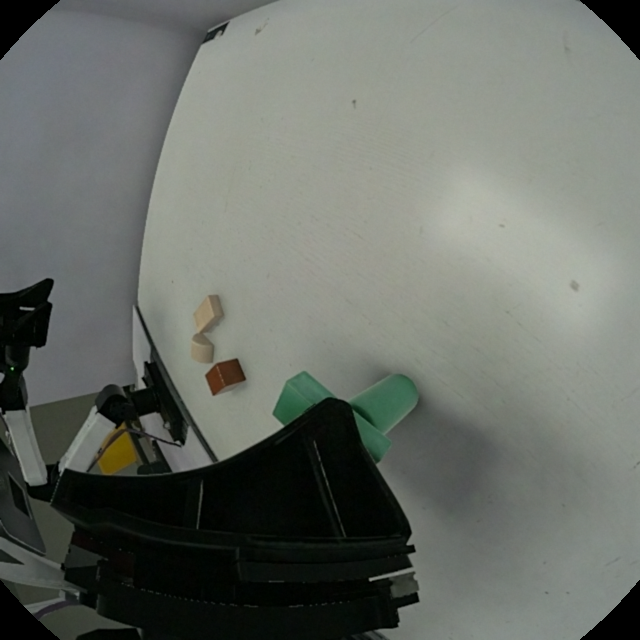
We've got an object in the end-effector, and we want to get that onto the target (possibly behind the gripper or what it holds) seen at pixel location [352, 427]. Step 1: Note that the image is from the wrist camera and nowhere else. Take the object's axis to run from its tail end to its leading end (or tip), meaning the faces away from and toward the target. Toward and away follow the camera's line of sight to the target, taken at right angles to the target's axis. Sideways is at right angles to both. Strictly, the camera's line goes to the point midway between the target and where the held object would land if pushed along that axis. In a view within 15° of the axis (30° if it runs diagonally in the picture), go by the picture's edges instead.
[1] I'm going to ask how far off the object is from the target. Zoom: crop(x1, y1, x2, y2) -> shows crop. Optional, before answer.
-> crop(240, 320, 430, 510)
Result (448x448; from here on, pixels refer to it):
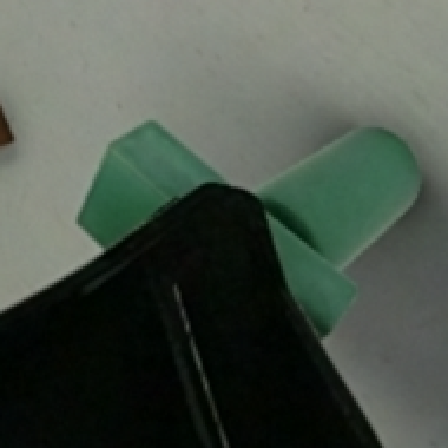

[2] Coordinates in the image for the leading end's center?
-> (228, 238)

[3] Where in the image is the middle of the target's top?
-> (266, 253)

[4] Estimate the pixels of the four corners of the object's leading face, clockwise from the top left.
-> (153, 114), (364, 286), (298, 351), (114, 194)

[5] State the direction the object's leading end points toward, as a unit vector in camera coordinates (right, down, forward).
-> [0.57, -0.24, 0.79]

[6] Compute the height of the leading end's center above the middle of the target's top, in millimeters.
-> 9.5 mm

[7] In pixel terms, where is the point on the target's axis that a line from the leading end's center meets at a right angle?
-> (242, 269)

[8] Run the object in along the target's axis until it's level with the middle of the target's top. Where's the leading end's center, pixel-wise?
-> (252, 223)

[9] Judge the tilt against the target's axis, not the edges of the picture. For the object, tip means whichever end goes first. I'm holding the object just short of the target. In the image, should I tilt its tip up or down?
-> Down

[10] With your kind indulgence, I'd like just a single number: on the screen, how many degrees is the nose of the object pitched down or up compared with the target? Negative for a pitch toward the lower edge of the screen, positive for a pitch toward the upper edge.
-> +8°

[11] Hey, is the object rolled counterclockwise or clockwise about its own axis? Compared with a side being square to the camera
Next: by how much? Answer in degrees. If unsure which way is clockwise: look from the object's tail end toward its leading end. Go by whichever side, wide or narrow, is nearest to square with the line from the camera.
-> counterclockwise, 8°

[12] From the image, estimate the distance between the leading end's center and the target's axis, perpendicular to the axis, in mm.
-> 8.2 mm
